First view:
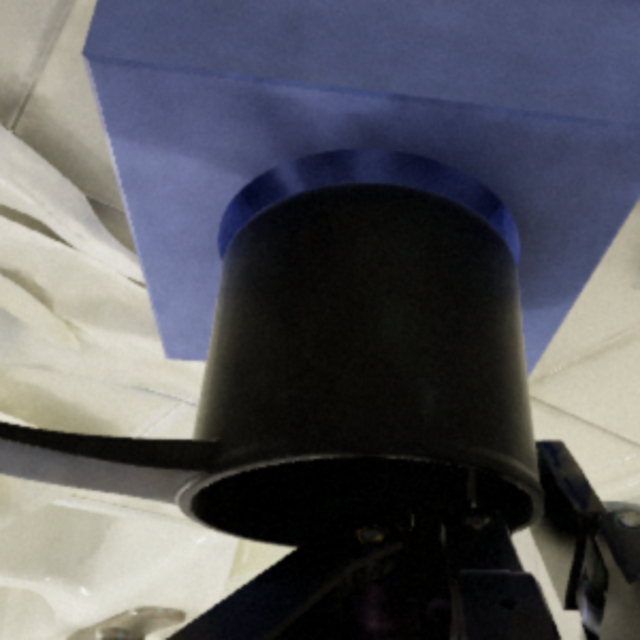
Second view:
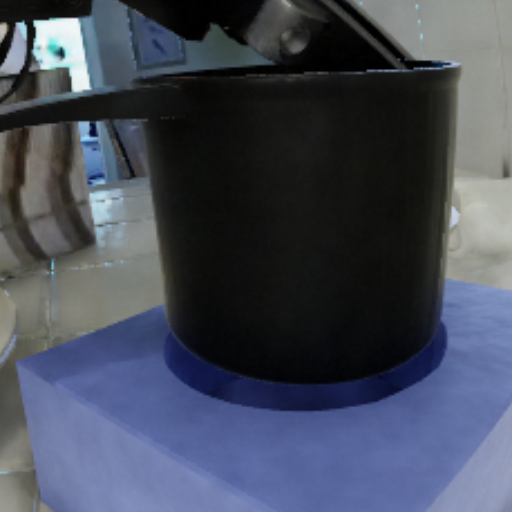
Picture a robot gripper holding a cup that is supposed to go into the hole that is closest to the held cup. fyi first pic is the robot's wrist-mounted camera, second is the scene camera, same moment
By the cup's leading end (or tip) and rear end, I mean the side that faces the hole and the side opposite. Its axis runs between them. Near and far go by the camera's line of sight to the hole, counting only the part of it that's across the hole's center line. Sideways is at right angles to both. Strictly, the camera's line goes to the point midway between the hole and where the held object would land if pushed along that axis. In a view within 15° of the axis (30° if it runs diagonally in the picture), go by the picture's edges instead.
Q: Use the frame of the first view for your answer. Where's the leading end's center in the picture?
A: (370, 271)
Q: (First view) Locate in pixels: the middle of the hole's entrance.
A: (370, 262)
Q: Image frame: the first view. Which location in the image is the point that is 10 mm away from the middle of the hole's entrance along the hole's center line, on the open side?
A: (369, 296)
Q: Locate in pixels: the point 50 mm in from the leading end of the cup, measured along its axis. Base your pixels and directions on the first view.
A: (369, 462)
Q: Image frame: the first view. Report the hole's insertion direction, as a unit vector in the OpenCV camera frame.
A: [-0.01, -0.90, 0.44]
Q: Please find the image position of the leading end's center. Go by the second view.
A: (304, 322)
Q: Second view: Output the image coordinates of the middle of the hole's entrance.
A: (306, 335)
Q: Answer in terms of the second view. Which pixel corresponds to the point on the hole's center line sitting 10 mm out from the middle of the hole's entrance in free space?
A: (306, 297)
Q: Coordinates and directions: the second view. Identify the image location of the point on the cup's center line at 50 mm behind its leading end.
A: (301, 118)
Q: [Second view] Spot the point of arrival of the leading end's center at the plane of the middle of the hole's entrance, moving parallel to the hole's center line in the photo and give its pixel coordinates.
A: (304, 334)
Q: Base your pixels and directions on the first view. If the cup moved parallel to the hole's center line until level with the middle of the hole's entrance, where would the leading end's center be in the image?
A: (370, 260)
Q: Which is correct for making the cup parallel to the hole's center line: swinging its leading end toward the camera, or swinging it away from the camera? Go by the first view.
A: away
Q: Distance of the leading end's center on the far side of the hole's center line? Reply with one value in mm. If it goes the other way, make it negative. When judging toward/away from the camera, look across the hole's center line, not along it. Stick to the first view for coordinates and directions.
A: -1
